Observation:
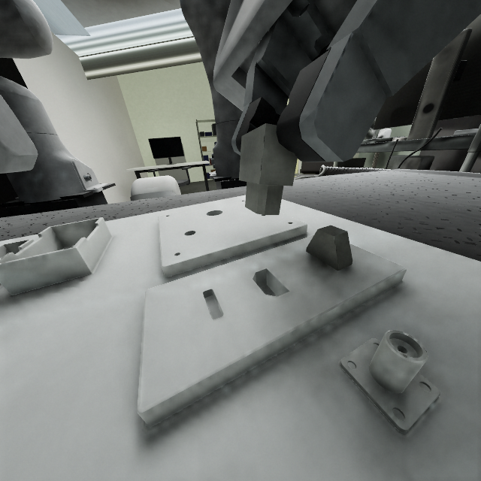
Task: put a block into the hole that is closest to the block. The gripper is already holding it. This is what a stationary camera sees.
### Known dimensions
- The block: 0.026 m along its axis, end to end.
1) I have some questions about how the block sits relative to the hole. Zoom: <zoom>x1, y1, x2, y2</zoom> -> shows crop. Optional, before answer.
<zoom>110, 80, 390, 360</zoom>
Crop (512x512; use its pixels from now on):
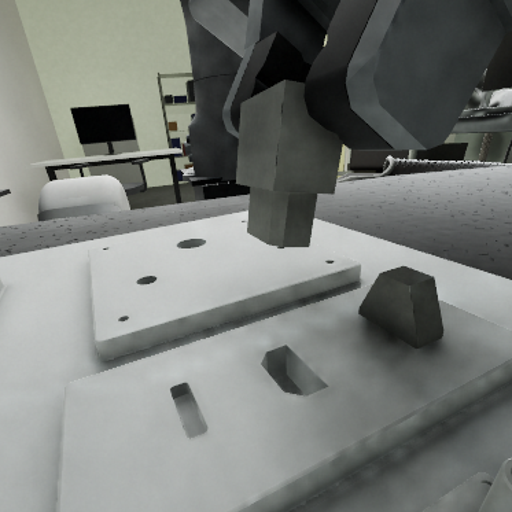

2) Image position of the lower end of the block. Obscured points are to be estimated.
[273, 238]

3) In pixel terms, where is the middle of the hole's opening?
[288, 369]

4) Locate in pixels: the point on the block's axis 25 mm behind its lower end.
[288, 106]

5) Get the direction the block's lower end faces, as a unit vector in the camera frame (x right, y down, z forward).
[-0.07, 0.93, 0.36]

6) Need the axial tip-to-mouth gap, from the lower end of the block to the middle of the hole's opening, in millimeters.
34.0 mm

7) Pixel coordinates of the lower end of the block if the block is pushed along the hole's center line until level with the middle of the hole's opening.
[277, 360]

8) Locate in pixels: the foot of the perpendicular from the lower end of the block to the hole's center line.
[287, 242]

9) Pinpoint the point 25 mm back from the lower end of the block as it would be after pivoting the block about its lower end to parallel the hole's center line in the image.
[270, 104]

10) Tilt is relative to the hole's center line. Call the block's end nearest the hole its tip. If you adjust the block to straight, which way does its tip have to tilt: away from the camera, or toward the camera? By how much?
Away from the camera, 7 degrees

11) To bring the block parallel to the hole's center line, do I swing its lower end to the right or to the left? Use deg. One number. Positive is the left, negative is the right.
-8

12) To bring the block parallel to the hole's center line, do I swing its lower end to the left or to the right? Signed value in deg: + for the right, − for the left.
8

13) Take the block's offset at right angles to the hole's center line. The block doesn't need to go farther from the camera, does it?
No, it doesn't.
